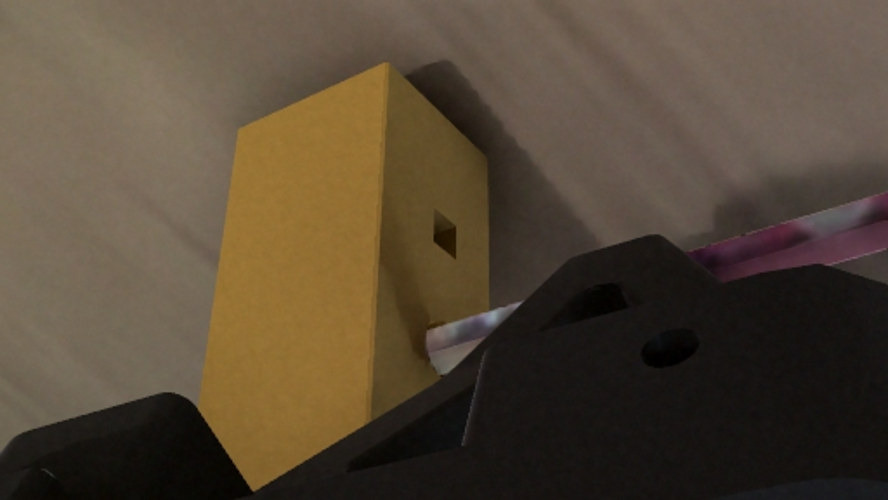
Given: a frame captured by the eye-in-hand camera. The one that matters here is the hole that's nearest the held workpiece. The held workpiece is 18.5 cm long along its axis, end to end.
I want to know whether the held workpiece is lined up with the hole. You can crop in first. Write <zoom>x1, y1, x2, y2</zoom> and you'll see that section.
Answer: <zoom>330, 250, 510, 430</zoom>
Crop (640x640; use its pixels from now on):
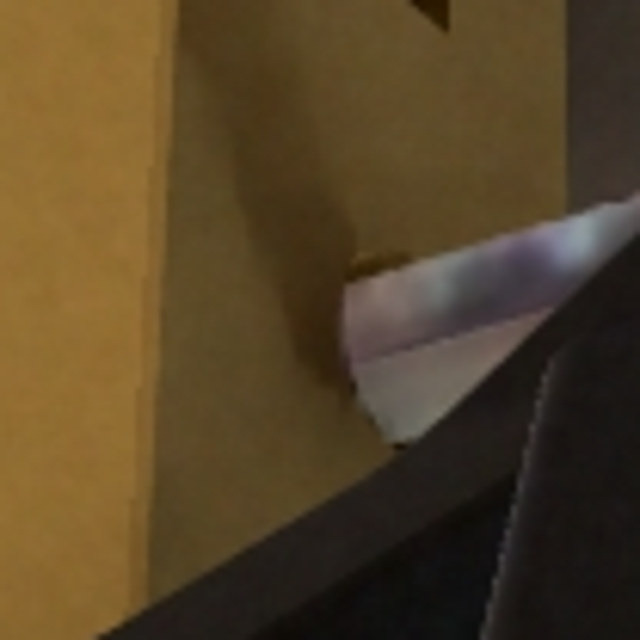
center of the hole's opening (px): [404, 353]
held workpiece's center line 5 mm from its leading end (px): [479, 331]
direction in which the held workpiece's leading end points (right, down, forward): [-0.90, 0.29, 0.32]

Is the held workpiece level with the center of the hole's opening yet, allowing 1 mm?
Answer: yes
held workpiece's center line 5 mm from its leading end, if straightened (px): [471, 334]
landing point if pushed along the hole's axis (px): [349, 369]
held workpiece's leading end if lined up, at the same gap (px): [424, 348]

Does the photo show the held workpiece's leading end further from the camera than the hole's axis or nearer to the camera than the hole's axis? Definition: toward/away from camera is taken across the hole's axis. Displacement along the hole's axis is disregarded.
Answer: nearer

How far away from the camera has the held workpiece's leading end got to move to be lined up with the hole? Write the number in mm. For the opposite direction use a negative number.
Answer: 5

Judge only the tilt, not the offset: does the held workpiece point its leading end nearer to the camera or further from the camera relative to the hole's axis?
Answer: nearer

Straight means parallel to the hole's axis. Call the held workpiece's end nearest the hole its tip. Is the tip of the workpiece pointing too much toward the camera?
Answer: Yes
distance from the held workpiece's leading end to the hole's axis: 5 mm
